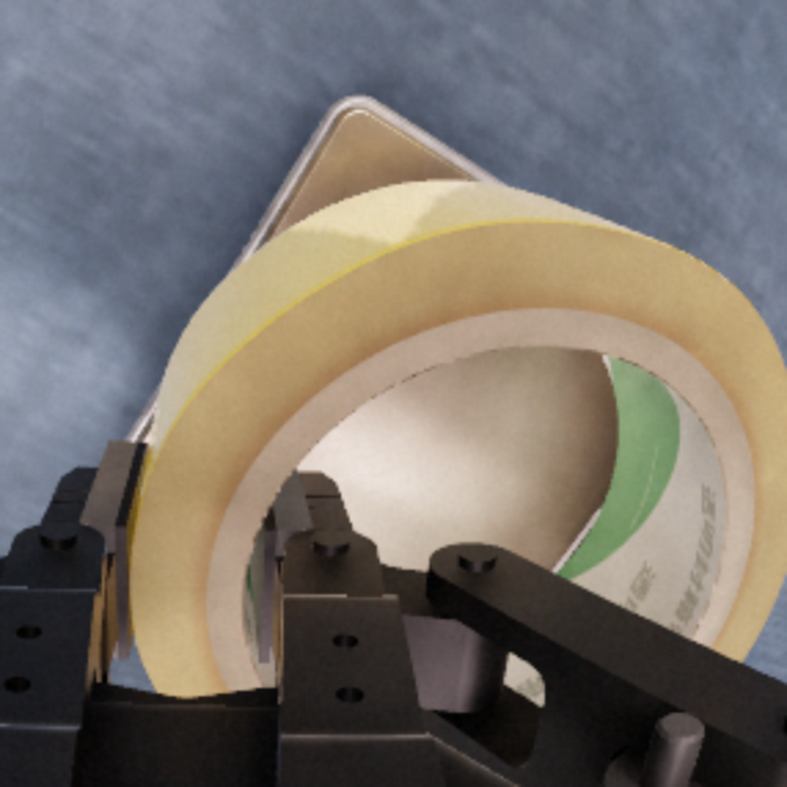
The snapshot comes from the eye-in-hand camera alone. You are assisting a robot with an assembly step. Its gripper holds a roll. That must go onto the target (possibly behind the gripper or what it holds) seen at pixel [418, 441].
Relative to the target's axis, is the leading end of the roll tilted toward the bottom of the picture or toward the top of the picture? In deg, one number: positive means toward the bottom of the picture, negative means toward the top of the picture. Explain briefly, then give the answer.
Leading end at [433, 458]
30 mm back along its center line: [471, 531]
If it were straight, that would be at [482, 535]
The difference has a component of 4.0 px toward the top of the picture
At about 5.24 px/mm, that's 4.0 / 5.24 = 0.8 mm
Its tail end leans asin(0.8 / 30) = 2° that way, so its leading end points toward the bottom of the picture
Answer: 2
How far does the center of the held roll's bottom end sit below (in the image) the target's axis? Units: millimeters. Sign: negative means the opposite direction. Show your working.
Leading end at [433, 458], target at [418, 441]
Gap along the axis ≈ 9.3 mm
Pushed straight on, it lands at [420, 439]
Its miss has a component of 2.3 px toward the top of the picture
Scale that way ≈ 4.48 px/mm
Offset = 2.3 / 4.48 = 0.5 mm
Answer: -0.5
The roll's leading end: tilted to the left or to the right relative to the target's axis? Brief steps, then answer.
Leading end at [433, 458]
30 mm back along its center line: [471, 531]
If it were straight, that would be at [482, 535]
The difference has a component of 11.1 px to the left
At about 5.69 px/mm, that's 11.1 / 5.69 = 2.0 mm
Its tail end leans asin(2.0 / 30) = 4° that way, so its leading end points to the right
Answer: right
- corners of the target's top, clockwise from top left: [350, 94], [715, 338], [455, 694], [79, 530]
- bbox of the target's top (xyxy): [79, 94, 715, 694]
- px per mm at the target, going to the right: 4.7
